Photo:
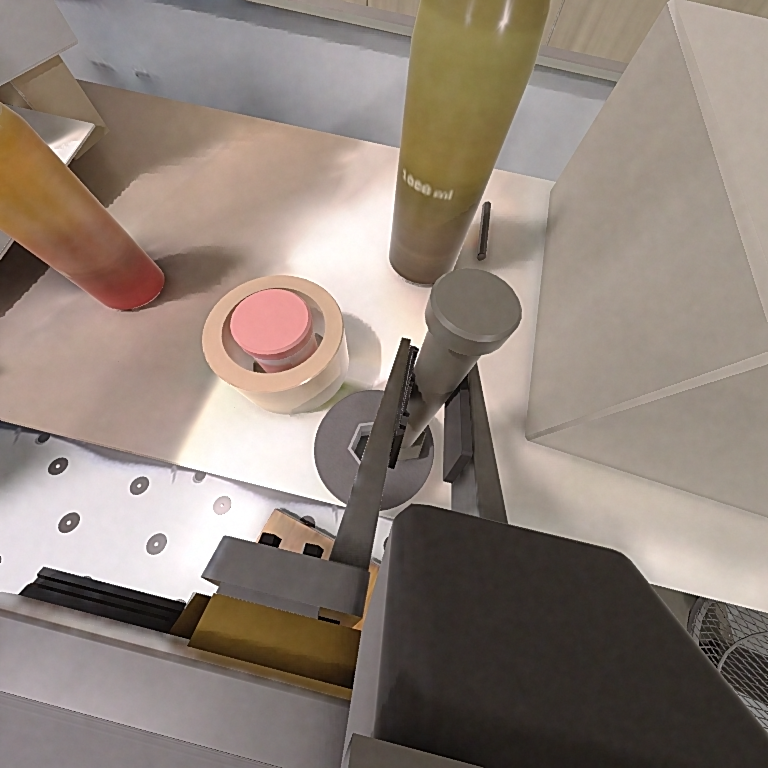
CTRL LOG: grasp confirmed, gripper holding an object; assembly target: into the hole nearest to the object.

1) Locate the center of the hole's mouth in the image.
(374, 444)

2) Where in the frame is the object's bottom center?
(401, 438)

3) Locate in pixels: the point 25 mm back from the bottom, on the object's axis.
(406, 429)

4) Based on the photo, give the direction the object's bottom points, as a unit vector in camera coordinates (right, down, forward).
[-0.08, 0.42, 0.91]

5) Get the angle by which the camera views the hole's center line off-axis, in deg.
11

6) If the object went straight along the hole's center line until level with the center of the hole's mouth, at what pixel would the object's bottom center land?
(399, 441)

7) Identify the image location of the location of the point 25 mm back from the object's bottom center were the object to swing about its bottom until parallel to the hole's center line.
(406, 429)

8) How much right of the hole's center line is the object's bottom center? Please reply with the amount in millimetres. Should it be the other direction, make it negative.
18

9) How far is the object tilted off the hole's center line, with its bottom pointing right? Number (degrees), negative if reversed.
-1

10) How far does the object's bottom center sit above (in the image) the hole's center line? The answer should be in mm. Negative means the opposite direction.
3

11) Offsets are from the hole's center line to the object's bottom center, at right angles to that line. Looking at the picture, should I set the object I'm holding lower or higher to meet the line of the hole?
lower

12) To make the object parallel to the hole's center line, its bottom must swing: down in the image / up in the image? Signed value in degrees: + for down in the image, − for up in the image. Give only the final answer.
-1

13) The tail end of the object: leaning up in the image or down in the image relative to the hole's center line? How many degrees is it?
1° up

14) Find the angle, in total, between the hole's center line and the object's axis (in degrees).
1
